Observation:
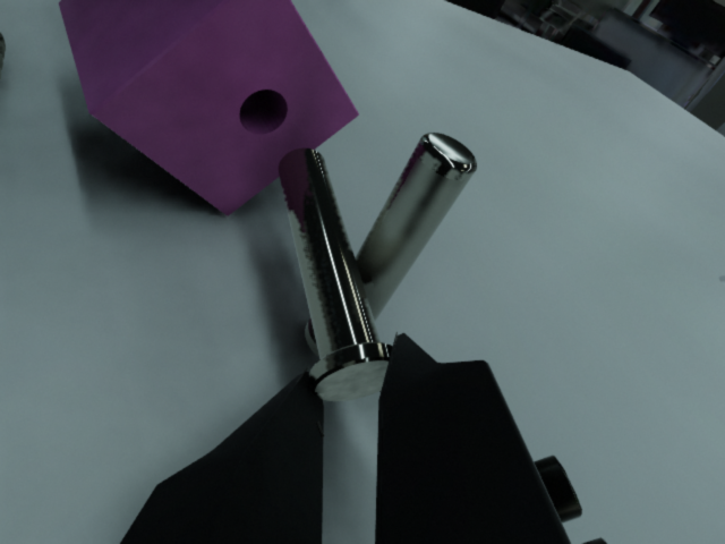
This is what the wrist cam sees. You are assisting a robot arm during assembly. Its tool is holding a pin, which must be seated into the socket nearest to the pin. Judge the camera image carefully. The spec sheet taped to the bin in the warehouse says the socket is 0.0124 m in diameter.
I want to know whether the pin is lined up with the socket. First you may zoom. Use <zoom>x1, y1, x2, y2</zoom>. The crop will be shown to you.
<zoom>160, 70, 430, 340</zoom>
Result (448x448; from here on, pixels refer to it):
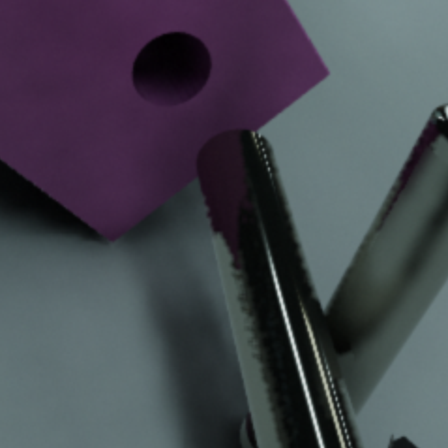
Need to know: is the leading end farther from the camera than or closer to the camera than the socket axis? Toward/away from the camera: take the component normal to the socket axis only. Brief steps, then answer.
Leading end at (234, 156), socket at (172, 70)
Gap along the axis ≈ 14.0 mm
Pushed straight in, it lands at (200, 102)
Its miss has a component of 41.6 px farther from the camera
Scale that way ≈ 5.4 px/mm
Offset = 41.6 / 5.4 = 7.7 mm
Final answer: Farther
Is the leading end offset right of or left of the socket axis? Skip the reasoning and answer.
Right
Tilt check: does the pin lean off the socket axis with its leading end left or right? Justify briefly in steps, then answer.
Leading end at (234, 156)
30 mm back along its center line: (275, 312)
If it were straight, that would be at (323, 297)
The difference has a component of 48.3 px left
At about 7.76 px/mm, that's 48.3 / 7.76 = 6.2 mm
Its back end leans asin(6.2 / 30) = 12° that way, so its leading end points right
Final answer: Right
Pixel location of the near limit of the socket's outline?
(152, 39)
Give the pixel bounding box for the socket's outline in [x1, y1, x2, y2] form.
[132, 31, 211, 106]
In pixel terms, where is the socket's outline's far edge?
(190, 99)
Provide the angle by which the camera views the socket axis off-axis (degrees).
37
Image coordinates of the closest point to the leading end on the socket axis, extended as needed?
(206, 125)
